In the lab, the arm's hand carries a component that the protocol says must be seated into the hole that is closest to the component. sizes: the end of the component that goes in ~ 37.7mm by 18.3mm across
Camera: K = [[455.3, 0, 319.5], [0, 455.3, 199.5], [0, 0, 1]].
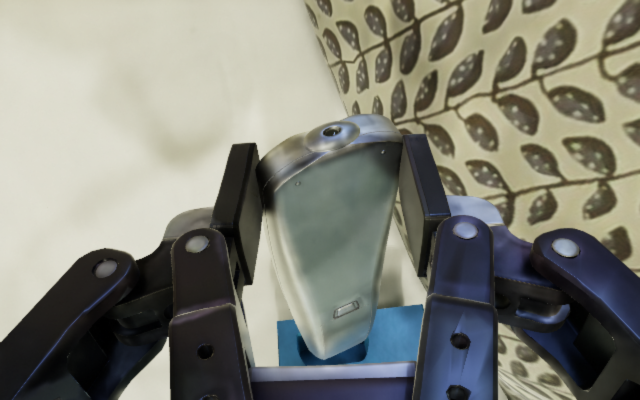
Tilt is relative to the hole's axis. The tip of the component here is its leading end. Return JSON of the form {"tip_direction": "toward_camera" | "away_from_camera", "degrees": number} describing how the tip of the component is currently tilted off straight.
{"tip_direction": "away_from_camera", "degrees": 6}

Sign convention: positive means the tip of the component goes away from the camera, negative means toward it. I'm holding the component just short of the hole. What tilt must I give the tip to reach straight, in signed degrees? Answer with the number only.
-6

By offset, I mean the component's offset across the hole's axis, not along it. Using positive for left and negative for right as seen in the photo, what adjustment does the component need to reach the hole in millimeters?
+3.1 mm

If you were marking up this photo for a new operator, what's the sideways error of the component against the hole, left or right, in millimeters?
Right, 3.1 mm

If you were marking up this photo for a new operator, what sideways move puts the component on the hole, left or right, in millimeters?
Left, 3.1 mm

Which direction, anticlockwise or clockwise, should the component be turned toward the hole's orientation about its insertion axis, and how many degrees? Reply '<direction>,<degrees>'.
clockwise,17

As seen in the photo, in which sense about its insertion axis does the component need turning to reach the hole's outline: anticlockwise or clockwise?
clockwise

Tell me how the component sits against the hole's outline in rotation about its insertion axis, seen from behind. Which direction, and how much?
Counterclockwise, 17 degrees
